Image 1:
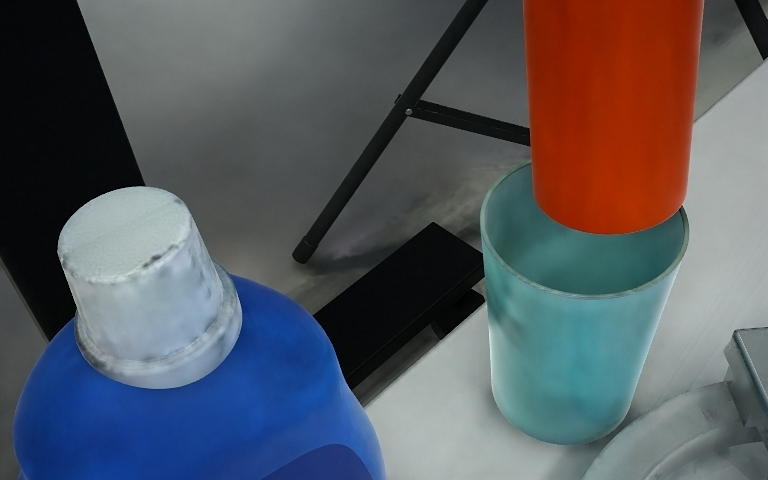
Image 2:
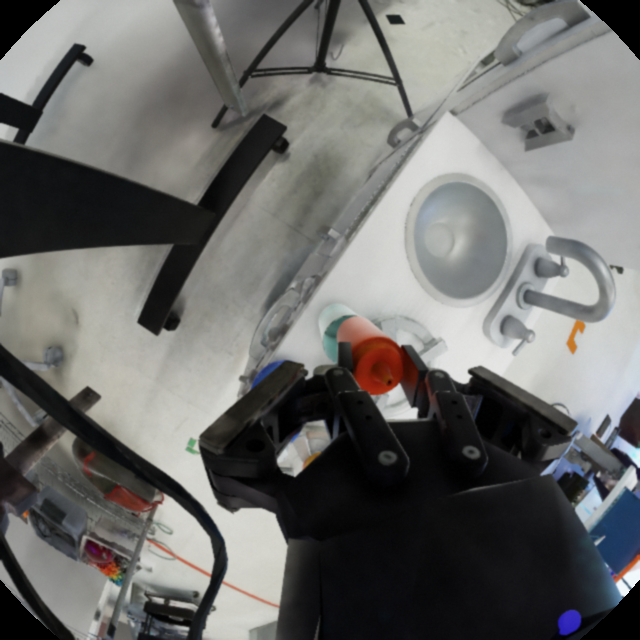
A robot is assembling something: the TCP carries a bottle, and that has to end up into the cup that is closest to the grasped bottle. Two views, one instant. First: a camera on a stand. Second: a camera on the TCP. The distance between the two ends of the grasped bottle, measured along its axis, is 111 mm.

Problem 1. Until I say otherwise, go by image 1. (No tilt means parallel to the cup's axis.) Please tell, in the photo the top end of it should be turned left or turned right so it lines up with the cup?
right
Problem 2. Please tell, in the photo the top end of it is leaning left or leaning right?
left
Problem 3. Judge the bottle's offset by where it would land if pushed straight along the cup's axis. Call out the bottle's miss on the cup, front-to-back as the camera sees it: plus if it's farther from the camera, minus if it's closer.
+6.2 mm
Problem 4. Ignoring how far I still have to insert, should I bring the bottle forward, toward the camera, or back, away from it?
I should bring it forward.
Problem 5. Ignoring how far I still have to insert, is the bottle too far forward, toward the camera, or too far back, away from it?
It's too far back.
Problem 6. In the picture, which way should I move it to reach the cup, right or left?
left
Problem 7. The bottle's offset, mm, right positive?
4.7 mm
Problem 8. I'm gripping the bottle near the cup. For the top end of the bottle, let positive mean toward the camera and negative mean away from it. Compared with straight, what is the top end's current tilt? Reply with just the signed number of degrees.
-6
